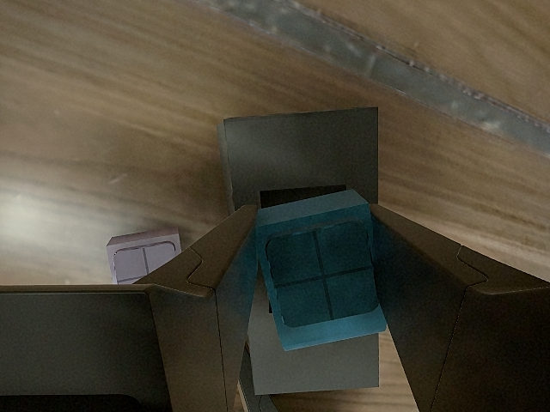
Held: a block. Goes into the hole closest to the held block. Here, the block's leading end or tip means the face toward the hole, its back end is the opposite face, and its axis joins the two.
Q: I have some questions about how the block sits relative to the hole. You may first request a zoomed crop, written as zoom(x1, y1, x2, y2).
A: zoom(180, 82, 510, 412)
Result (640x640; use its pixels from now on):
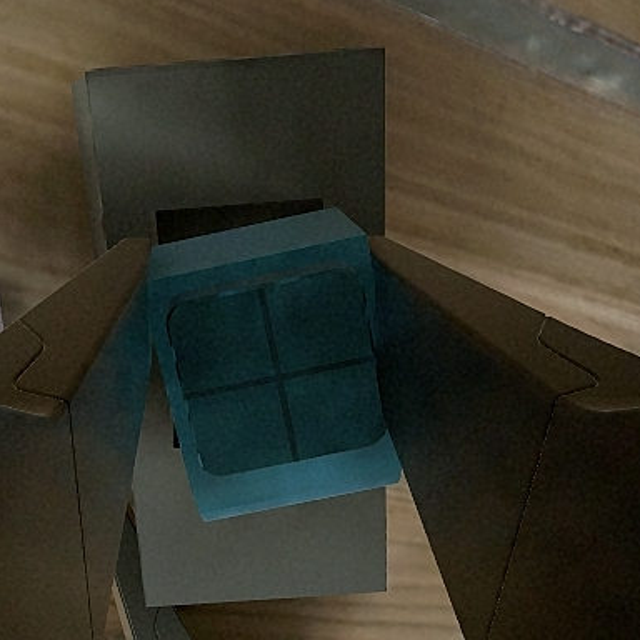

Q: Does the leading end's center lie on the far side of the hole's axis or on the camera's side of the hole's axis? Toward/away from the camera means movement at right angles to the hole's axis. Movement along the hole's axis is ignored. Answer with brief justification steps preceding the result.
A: Leading end at [268, 360], hole at [250, 329]
Gap along the axis ≈ 21.5 mm
Pushed straight in, it lands at [256, 313]
Its miss has a component of 13.5 px towards the camera
Scale that way ≈ 4.66 px/mm
Offset = 13.5 / 4.66 = 2.9 mm
Answer: Camera's side

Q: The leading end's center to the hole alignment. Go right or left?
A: Left

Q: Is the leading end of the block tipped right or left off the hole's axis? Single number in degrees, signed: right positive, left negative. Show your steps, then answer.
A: Leading end at [268, 360]
20 mm back along its center line: [285, 417]
If it were straight, that would be at [284, 421]
The difference has a component of 2.3 px right
At about 7.03 px/mm, that's 2.3 / 7.03 = 0.3 mm
Its back end leans asin(0.3 / 20) = 1° that way, so its leading end points left
Answer: -1

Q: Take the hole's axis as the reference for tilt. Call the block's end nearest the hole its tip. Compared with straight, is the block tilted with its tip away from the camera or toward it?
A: It's tilted with its tip away from the camera.

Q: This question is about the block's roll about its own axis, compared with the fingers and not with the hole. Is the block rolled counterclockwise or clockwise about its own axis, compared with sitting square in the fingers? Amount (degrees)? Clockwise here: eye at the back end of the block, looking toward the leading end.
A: 12° counterclockwise

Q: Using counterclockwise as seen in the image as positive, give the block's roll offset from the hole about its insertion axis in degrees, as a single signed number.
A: 8

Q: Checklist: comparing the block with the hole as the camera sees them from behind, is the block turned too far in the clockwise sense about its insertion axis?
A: No
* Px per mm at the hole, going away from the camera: 4.6
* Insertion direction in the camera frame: [0.00, -0.27, 0.96]
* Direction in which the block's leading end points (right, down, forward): [-0.01, -0.24, 0.97]
